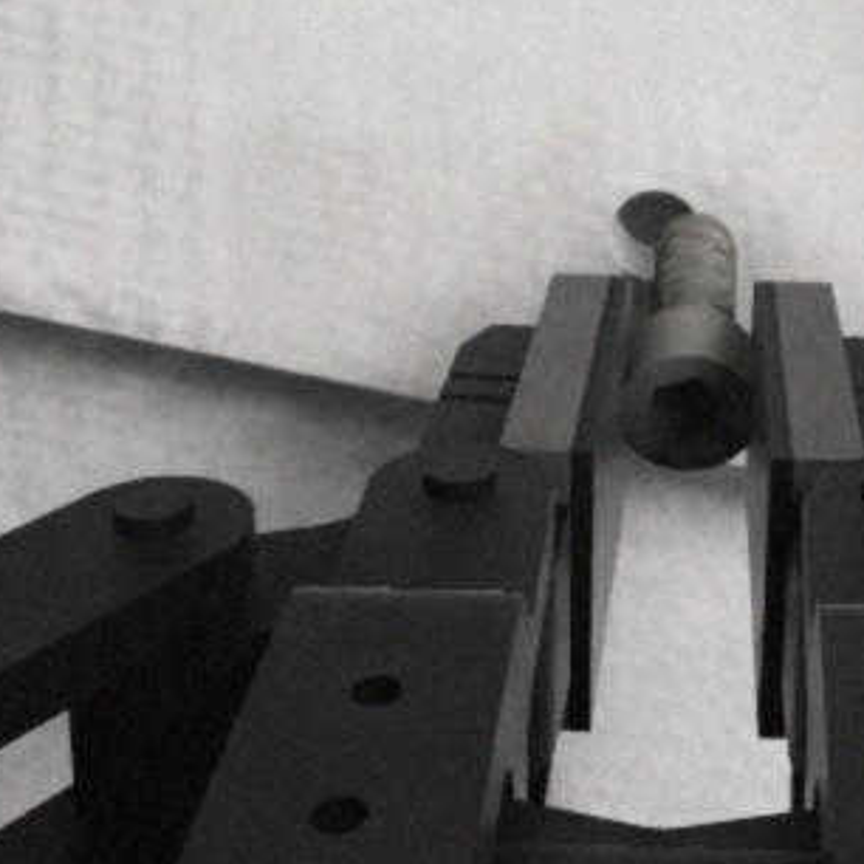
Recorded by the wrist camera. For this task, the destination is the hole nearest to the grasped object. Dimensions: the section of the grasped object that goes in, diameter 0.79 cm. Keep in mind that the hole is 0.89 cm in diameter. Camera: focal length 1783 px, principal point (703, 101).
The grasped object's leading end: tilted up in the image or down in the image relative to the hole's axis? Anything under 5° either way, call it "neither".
Up

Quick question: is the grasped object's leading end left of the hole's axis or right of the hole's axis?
Right

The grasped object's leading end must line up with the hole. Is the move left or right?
Left

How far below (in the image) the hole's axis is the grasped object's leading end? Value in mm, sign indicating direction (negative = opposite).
0.5

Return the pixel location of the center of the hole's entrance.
(654, 235)

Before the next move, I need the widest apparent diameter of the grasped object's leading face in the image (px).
80 px

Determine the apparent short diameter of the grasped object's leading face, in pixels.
69 px

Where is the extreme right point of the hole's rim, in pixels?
(699, 235)

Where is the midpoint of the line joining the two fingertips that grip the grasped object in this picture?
(687, 413)

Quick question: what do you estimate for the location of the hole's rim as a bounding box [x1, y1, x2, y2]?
[610, 191, 699, 279]

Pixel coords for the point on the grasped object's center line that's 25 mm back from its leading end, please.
(688, 395)

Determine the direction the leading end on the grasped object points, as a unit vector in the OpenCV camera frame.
[0.03, -0.44, 0.90]

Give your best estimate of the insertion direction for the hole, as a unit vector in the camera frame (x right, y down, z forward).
[0.01, -0.15, 0.99]

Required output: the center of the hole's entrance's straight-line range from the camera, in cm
18.0 cm

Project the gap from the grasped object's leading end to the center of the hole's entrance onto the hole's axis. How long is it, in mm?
Unclear from nearly end-on: probably 0 to 15 mm. A look from the side would help.

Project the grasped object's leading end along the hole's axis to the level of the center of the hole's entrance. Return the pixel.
(697, 240)
